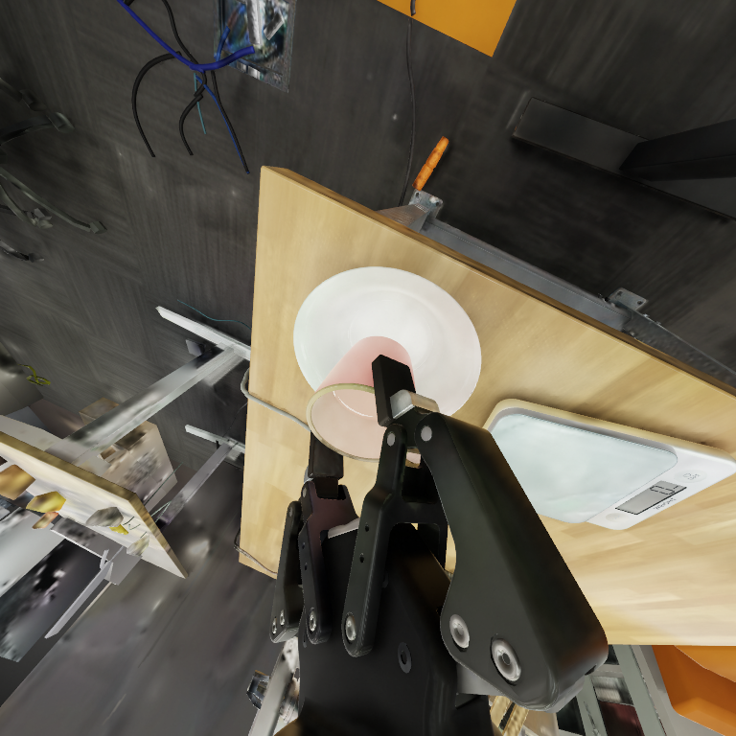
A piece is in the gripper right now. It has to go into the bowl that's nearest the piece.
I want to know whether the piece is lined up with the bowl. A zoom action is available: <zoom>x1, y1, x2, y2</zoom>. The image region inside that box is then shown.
<zoom>190, 60, 620, 490</zoom>
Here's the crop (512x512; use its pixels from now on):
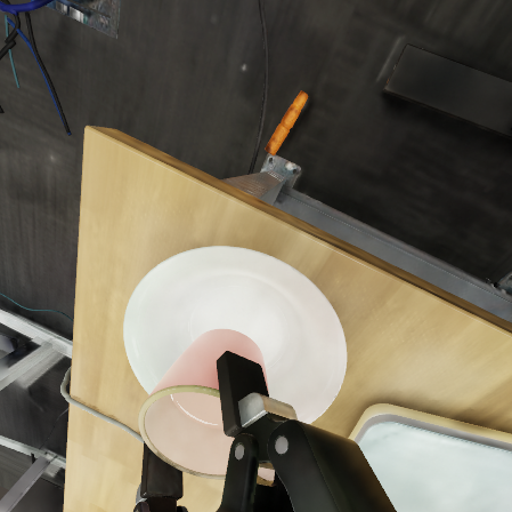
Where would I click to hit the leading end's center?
(226, 360)
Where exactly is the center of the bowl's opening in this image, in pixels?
(224, 364)
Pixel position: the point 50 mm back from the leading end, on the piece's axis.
(209, 415)
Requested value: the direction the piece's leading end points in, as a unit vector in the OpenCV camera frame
[0.21, -0.59, 0.78]
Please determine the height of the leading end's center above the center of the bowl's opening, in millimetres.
10.8 mm
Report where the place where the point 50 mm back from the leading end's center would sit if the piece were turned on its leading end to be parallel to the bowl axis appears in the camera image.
(204, 413)
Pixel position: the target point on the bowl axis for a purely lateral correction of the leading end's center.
(221, 372)
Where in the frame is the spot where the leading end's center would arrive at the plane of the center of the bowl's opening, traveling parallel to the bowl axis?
(229, 351)
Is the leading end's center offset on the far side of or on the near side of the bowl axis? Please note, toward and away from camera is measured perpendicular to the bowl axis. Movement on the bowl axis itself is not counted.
near side
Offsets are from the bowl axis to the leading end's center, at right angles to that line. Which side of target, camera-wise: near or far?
Near.
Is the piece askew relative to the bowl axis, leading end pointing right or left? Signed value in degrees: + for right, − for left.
-3
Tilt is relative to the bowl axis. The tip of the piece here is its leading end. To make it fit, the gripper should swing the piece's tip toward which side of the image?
Right
